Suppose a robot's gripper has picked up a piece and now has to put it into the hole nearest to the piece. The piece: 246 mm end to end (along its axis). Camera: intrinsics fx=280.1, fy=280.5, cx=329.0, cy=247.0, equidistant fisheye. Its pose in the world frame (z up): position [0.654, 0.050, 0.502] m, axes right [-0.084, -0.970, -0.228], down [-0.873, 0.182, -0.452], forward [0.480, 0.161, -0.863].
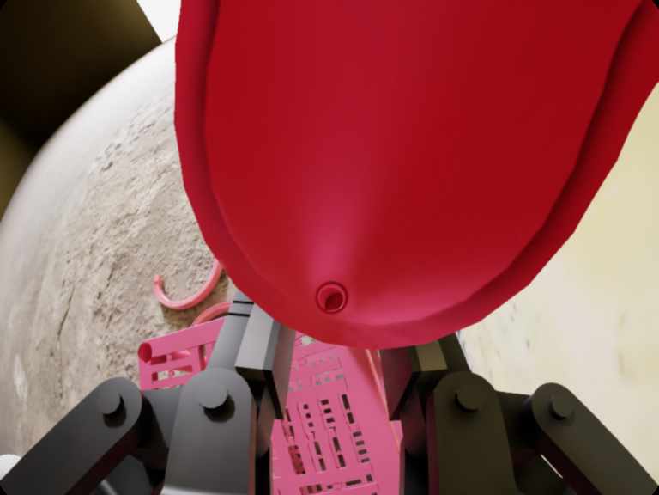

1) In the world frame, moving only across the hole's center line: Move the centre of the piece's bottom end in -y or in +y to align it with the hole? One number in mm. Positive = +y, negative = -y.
1

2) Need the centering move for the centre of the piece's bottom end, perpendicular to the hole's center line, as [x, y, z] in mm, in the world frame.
[4.0, 0.7, 0.0]

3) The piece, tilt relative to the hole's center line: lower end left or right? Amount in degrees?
left, 13°

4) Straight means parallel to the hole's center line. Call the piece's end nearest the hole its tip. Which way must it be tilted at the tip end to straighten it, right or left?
right

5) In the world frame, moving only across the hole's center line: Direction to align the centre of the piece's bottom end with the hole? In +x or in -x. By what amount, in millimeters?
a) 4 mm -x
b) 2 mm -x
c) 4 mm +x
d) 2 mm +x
c

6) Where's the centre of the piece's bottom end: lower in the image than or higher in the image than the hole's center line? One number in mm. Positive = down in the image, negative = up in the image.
4

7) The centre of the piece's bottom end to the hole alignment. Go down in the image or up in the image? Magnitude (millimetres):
up, 4 mm

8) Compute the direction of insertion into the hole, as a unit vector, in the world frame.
[0.00, 0.00, -1.00]

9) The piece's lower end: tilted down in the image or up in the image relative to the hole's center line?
up

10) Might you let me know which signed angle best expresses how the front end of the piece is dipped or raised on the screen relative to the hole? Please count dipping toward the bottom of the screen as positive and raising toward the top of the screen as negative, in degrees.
-14°

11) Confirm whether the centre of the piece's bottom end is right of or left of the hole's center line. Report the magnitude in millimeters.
right, 1 mm
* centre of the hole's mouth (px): [331, 297]
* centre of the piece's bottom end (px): [331, 299]
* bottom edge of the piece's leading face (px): [330, 311]
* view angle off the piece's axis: 3°
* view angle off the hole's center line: 22°
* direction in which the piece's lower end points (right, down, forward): [-0.01, 0.23, 0.97]
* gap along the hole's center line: 7 mm
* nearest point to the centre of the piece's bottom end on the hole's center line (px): [329, 294]
